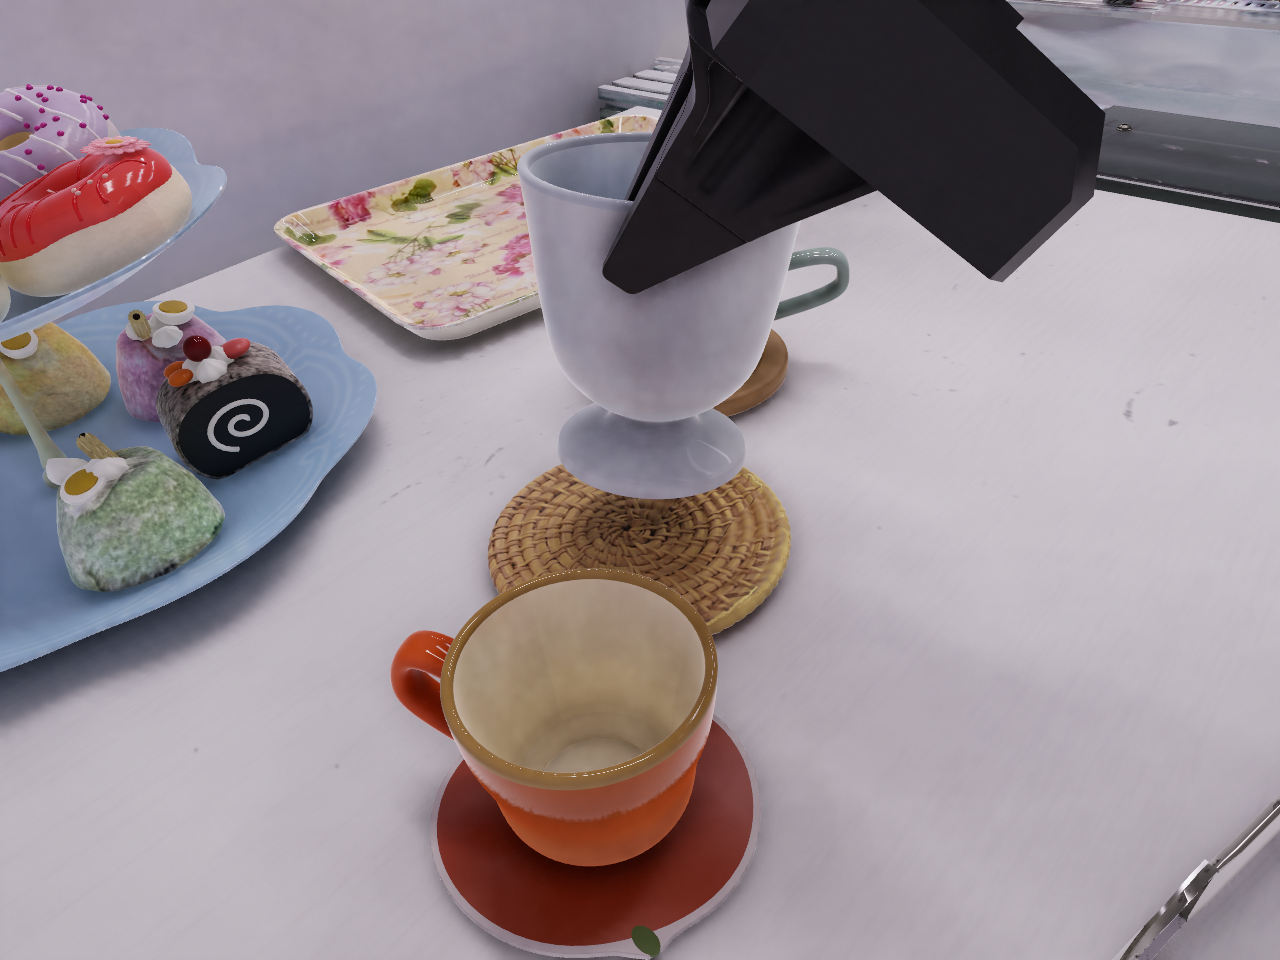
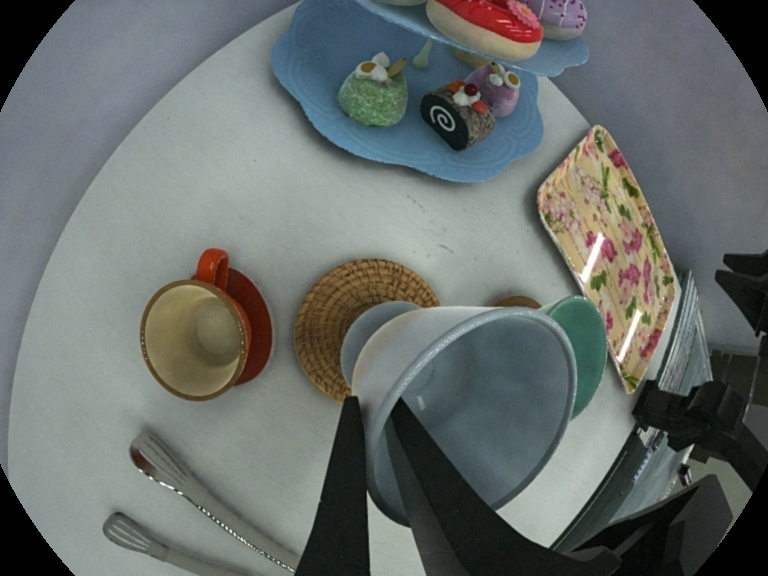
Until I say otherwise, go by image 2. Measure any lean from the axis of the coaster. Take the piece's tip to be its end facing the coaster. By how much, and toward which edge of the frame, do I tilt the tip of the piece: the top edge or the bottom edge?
6° toward the bottom edge
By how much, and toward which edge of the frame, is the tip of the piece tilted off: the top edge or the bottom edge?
6° toward the top edge
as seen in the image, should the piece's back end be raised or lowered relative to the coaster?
it should be raised.
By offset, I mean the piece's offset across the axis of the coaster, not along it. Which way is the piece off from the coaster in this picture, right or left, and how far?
Right, 6.6 mm
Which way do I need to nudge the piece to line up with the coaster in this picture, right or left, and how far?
Left, 6.6 mm
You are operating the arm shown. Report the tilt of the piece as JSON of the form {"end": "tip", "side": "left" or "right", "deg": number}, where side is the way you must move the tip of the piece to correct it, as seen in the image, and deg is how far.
{"end": "tip", "side": "right", "deg": 5}
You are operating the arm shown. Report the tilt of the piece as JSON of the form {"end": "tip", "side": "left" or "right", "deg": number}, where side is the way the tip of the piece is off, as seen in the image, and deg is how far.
{"end": "tip", "side": "left", "deg": 5}
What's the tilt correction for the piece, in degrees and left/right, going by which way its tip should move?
5° right
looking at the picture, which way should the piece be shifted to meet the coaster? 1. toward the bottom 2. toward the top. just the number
2
